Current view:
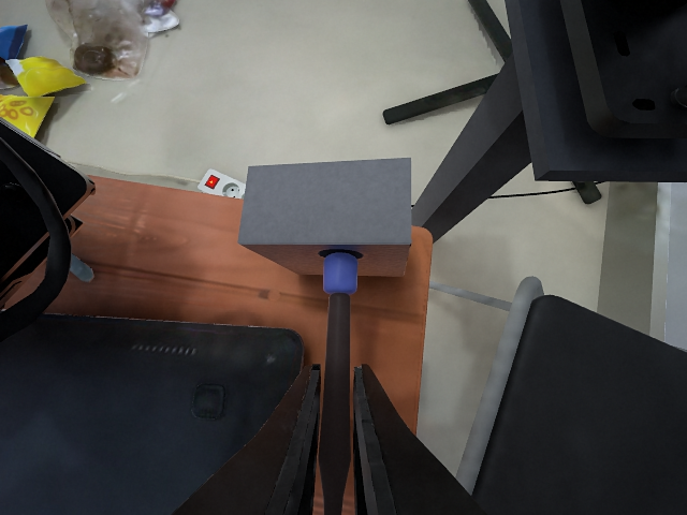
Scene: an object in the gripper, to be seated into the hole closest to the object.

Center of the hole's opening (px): (340, 254)
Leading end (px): (341, 256)
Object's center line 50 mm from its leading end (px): (336, 399)
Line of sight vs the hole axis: 76.6 deg
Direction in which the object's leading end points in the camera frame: [0.03, -0.95, 0.30]
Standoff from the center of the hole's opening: 0.3 mm
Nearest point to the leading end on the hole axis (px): (340, 255)
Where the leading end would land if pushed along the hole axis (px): (341, 255)
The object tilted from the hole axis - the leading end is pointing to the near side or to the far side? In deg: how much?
Far side, 4.6 deg
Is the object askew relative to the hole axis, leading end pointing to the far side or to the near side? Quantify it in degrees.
Far side, 4.6 deg
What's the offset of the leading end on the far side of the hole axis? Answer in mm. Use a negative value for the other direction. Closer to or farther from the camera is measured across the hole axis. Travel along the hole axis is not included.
0.5
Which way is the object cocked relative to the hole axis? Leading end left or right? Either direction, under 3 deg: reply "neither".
neither
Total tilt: 4.8 deg
